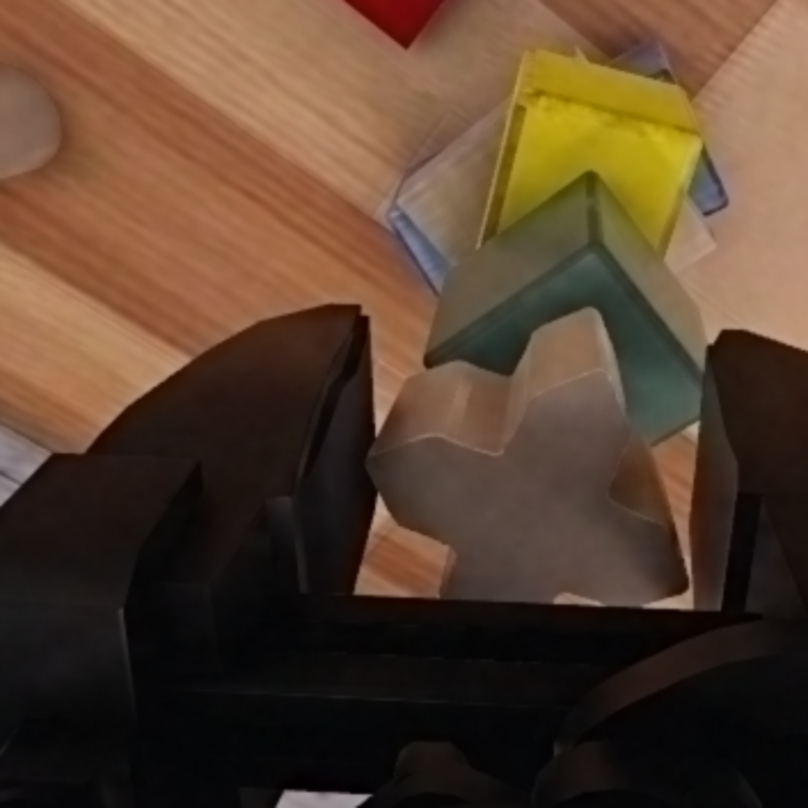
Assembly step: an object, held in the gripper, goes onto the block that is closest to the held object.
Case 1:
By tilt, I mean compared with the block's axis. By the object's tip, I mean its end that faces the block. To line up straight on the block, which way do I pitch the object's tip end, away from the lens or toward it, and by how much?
Toward the lens, 13°
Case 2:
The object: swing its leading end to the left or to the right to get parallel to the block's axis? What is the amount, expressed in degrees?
0°
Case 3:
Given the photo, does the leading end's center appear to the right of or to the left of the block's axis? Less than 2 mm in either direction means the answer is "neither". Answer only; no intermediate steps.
Left
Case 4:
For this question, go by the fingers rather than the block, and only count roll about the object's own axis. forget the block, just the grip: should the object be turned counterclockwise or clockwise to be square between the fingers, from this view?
clockwise
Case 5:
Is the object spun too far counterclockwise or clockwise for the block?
Clockwise
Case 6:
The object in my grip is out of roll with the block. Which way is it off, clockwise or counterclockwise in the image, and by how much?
Clockwise, by 15°.
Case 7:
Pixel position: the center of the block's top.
[573, 387]
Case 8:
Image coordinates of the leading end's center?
[536, 434]
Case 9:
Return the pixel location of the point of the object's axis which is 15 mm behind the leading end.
[533, 484]
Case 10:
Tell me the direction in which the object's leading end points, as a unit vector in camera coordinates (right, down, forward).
[0.04, -0.29, 0.96]
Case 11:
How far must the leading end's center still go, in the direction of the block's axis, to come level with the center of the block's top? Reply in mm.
13.1 mm
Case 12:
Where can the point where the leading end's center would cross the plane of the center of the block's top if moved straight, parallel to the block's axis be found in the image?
[538, 379]
